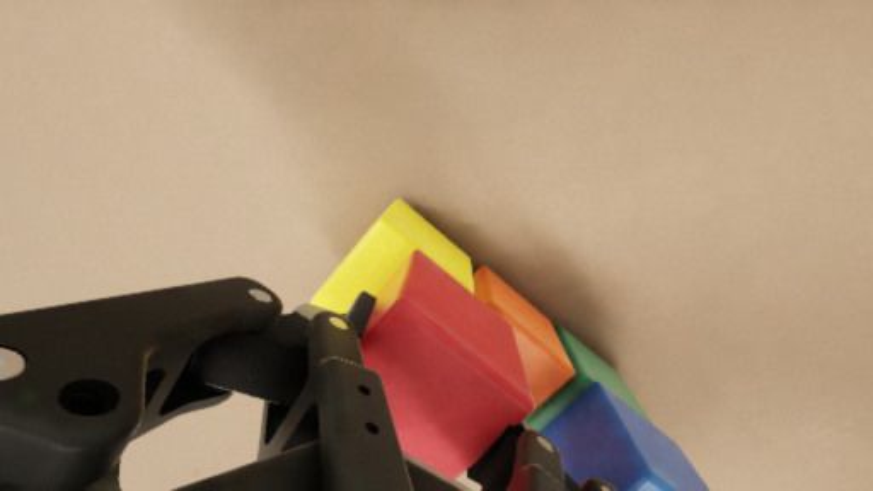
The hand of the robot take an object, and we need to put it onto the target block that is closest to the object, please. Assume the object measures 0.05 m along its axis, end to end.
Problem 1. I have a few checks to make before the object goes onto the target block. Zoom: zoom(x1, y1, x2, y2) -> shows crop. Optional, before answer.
zoom(280, 90, 680, 490)
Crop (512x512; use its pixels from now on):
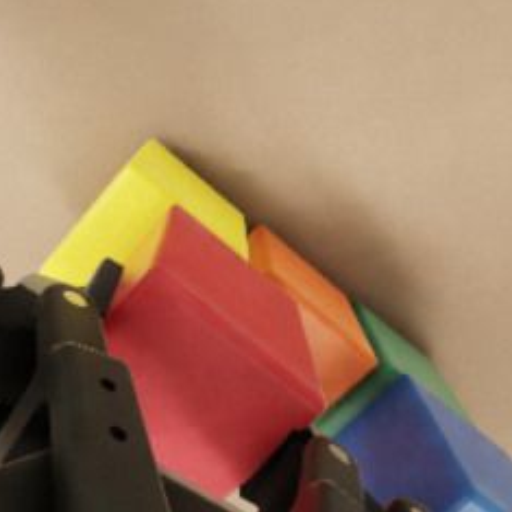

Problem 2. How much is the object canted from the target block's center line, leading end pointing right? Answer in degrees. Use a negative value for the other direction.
0

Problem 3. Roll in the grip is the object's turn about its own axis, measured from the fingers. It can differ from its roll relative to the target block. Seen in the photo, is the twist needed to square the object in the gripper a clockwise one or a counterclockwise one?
It's a counterclockwise twist.

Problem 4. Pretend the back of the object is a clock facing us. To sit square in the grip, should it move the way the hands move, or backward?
It should move backward, 8°.

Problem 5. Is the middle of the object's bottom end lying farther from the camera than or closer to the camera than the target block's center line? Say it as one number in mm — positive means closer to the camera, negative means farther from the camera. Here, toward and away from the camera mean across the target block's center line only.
-6

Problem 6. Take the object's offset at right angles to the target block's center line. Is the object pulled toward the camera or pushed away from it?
pushed

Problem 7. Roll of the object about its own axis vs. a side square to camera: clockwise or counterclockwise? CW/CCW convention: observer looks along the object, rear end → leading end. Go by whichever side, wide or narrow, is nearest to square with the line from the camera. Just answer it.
Clockwise

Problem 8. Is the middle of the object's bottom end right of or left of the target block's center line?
Right

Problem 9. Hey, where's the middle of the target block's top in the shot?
x=141, y=268

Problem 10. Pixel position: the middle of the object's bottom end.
x=186, y=307

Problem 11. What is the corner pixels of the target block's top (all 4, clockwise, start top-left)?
x=129, y=161, x=251, y=263, x=152, y=365, x=35, y=274

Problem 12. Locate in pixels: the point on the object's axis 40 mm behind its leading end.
x=174, y=388

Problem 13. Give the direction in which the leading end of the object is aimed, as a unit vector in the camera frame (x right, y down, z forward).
[0.05, -0.27, 0.96]

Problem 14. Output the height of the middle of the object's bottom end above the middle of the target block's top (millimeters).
6 mm

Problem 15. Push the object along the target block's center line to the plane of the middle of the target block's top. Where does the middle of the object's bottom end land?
x=187, y=298

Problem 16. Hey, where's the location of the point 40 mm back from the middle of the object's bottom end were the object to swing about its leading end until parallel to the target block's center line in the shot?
x=173, y=386

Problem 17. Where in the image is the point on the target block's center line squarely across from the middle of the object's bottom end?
x=138, y=276

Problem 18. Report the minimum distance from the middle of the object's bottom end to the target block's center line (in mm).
18 mm
